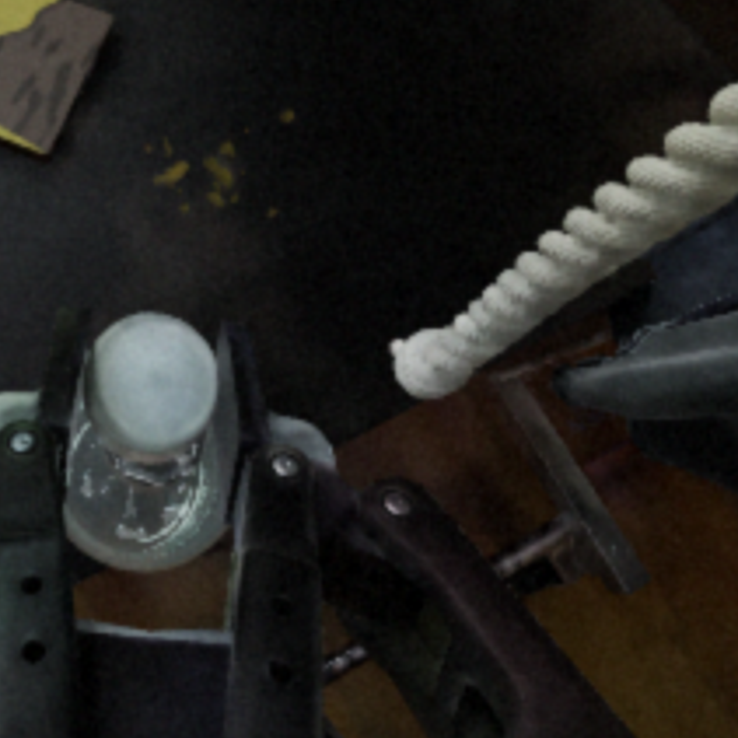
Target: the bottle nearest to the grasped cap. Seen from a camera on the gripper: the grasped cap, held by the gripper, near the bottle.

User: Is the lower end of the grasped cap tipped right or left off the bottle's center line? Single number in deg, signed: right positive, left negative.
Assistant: -1
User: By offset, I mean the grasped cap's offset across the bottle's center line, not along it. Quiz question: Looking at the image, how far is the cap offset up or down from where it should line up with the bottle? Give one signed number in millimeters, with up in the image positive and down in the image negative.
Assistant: +6.1 mm
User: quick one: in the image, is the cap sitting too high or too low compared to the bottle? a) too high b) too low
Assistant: a
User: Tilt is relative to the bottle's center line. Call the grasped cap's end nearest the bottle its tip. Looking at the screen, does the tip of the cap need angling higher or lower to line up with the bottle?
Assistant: Higher
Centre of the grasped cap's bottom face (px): (148, 392)
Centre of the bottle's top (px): (156, 423)
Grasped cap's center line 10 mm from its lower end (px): (151, 380)
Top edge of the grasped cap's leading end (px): (148, 327)
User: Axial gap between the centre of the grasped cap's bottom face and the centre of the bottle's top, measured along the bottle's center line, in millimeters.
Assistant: Unclear from nearly end-on: roughly 0 to 8 mm. A look from the side would settle it.
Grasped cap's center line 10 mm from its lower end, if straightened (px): (151, 385)
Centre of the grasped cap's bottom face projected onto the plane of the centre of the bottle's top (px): (148, 394)
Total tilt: 6°
